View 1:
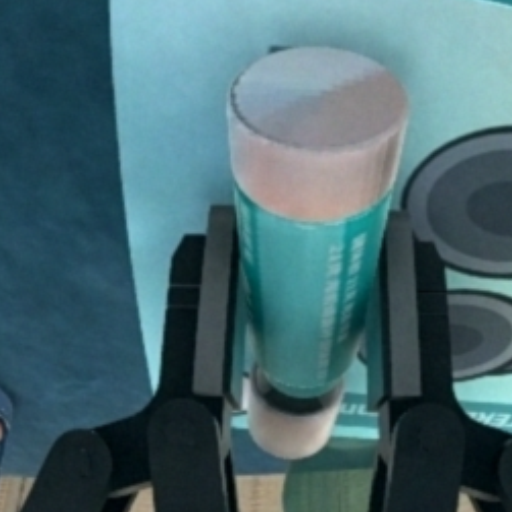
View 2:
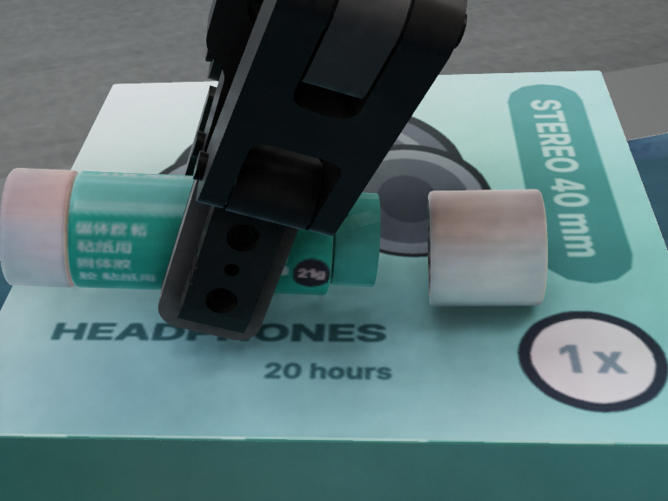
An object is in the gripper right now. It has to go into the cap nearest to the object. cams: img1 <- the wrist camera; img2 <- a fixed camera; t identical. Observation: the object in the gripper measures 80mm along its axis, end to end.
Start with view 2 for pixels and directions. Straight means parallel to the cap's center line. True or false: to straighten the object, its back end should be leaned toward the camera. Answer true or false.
false
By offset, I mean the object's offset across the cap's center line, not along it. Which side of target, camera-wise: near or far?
Near.
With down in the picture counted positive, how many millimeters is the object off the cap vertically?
-2.1 mm
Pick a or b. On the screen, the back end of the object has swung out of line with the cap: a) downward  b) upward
b
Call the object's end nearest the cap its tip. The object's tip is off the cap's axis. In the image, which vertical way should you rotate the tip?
Up
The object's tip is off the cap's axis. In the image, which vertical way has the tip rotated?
Down
